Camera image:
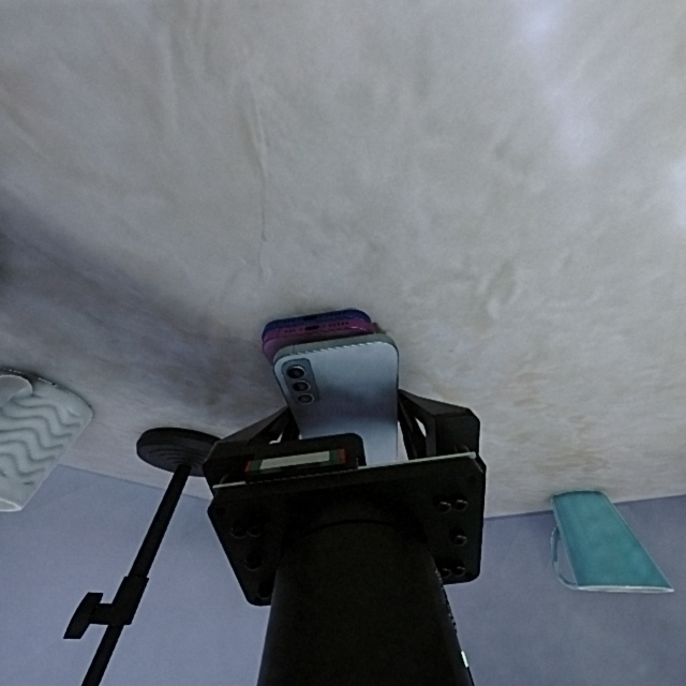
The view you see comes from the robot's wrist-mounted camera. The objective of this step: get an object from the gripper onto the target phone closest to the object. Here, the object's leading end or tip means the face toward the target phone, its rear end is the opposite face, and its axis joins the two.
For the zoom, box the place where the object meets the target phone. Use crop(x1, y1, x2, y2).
crop(180, 300, 470, 590)
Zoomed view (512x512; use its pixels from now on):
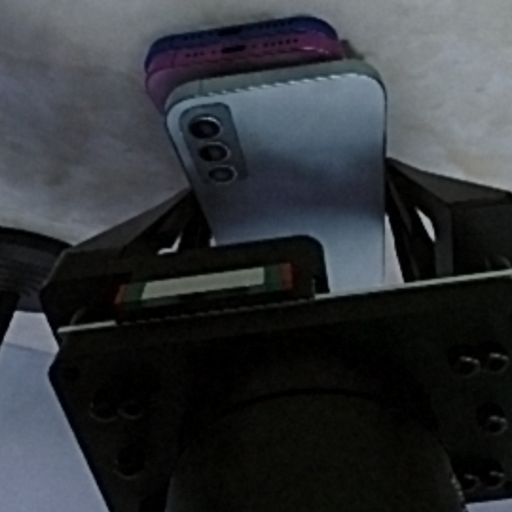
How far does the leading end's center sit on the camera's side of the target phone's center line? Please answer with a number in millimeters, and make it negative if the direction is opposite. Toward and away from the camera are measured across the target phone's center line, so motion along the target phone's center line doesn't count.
1.0
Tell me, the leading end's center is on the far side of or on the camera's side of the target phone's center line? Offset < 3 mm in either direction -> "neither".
neither
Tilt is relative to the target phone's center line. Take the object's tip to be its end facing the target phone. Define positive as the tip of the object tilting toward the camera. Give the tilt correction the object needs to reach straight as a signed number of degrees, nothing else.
5.6
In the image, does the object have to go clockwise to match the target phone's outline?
No.
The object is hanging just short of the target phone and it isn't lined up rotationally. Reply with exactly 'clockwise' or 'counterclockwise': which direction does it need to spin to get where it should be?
counterclockwise
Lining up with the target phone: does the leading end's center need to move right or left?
Left
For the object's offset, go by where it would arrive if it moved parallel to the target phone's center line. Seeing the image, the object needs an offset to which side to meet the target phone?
The left
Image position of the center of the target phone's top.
x=283, y=178
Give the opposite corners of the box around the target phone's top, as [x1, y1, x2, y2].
[130, 42, 381, 253]
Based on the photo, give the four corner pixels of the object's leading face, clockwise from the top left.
x=156, y=84, x=382, y=52, x=381, y=275, x=243, y=292
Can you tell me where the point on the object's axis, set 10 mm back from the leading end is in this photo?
x=297, y=224
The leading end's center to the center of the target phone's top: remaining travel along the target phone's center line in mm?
11.7 mm
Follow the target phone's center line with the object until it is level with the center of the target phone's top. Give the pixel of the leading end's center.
x=296, y=177
